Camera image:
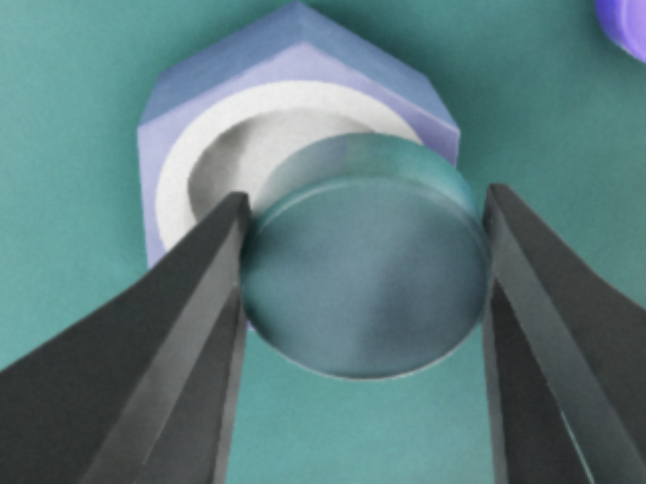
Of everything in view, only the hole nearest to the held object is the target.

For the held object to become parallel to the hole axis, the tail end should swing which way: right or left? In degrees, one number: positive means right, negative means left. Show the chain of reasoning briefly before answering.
Leading end at [364, 236]
10 mm back along its center line: [365, 270]
If it were straight, that would be at [373, 270]
The difference has a component of 8.0 px left
At about 6.52 px/mm, that's 8.0 / 6.52 = 1.2 mm
Its tail end leans asin(1.2 / 10) = 7° that way, so its leading end points right
Final answer: 7
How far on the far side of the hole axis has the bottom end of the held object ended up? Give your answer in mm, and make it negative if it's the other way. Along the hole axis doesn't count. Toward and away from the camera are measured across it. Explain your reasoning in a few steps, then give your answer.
Leading end at [364, 236], hole at [298, 214]
Gap along the axis ≈ 5.5 mm
Pushed straight in, it lands at [360, 219]
Its miss has a component of 15.0 px away from the camera
Scale that way ≈ 4.98 px/mm
Offset = 15.0 / 4.98 = 3.0 mm
Final answer: 3.0
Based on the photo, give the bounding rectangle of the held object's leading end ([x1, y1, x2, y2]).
[249, 131, 480, 325]
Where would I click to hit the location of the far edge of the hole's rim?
[316, 305]
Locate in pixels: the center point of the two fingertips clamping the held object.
[366, 218]
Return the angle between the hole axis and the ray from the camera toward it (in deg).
30°
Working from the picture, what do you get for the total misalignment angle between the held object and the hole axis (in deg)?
7°
